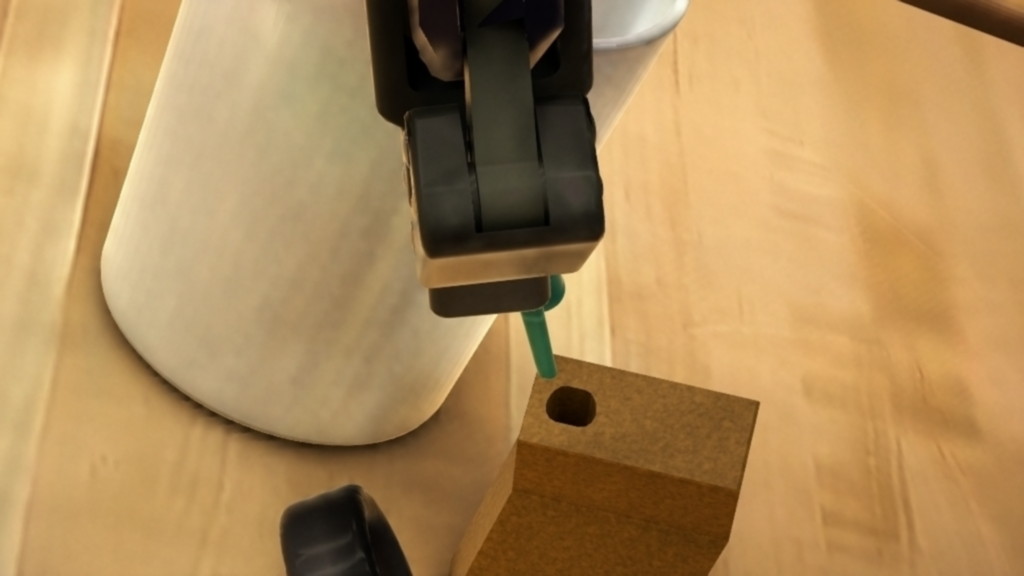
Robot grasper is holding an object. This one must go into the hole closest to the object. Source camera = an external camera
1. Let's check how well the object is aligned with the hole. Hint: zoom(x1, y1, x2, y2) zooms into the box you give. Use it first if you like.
zoom(420, 230, 660, 470)
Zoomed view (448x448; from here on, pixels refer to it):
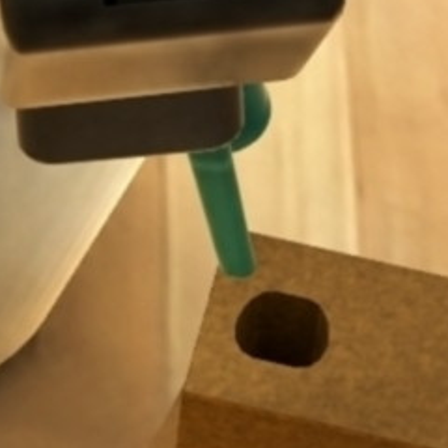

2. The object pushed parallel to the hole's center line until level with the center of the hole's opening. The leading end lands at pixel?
(231, 339)

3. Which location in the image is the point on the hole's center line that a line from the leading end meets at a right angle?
(292, 261)

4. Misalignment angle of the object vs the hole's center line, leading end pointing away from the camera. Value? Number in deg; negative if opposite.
3

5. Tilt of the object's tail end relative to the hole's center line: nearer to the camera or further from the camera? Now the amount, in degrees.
3° nearer

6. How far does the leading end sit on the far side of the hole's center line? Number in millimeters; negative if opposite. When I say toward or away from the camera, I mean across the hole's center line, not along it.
-2

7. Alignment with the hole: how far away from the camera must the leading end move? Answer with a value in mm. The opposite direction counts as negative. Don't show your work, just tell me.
2

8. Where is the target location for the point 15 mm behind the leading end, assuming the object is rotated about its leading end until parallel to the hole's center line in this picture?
(249, 191)

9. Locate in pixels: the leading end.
(239, 273)

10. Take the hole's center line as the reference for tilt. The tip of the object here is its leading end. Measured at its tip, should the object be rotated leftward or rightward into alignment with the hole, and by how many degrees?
Leftward, 10°

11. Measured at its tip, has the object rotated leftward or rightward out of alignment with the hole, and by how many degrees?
Rightward, 10°

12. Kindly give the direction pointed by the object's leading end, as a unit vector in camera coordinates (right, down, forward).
[0.13, 0.54, 0.83]

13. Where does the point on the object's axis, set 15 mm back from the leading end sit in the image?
(221, 196)

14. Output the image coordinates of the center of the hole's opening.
(283, 328)
